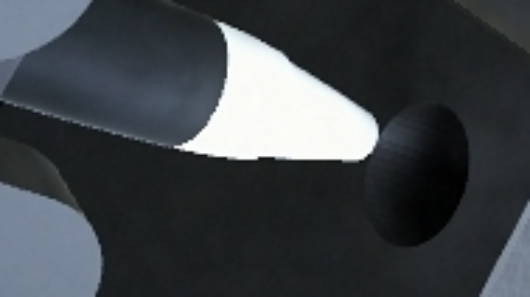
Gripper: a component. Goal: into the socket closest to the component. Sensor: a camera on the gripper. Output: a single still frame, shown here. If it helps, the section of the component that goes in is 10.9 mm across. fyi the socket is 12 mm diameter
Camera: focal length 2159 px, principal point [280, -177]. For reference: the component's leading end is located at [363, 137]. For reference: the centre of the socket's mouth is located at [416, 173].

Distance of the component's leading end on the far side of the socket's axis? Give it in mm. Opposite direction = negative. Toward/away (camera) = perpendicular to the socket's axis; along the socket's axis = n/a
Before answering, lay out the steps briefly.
Leading end at [363, 137], socket at [416, 173]
Gap along the axis ≈ 2.9 mm
Pushed straight in, it lands at [389, 145]
Its miss has a component of 33.8 px farther from the camera
Scale that way ≈ 8.16 px/mm
Offset = 33.8 / 8.16 = 4.1 mm
Final answer: 4.1
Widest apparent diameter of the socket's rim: 150 px
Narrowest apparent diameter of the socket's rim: 99 px
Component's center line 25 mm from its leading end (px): [116, 58]
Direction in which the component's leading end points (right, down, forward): [0.77, 0.32, 0.56]
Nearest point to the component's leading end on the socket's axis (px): [390, 165]
